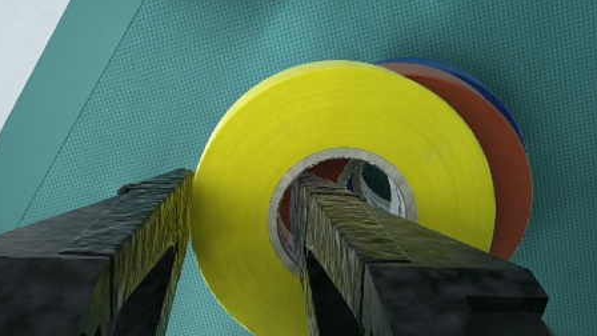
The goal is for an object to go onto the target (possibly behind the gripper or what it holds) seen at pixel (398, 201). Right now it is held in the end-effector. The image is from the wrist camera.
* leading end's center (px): (334, 198)
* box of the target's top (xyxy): [270, 73, 533, 316]
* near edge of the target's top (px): (383, 73)
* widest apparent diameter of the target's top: 264 px
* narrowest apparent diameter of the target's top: 241 px
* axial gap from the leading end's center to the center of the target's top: 8 mm
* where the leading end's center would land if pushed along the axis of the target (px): (334, 187)
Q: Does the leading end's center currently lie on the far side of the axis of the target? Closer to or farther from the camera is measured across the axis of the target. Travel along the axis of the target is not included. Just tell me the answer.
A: no
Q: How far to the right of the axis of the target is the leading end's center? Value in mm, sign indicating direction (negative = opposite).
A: -18
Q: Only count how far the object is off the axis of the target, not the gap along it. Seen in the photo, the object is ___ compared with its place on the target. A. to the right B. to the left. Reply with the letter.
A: B
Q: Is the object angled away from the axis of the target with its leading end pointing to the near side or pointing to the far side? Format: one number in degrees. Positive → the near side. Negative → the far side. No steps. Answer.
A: -4
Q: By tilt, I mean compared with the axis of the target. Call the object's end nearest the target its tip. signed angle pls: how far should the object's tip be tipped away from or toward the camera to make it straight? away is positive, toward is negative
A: -4°
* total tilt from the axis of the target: 7°
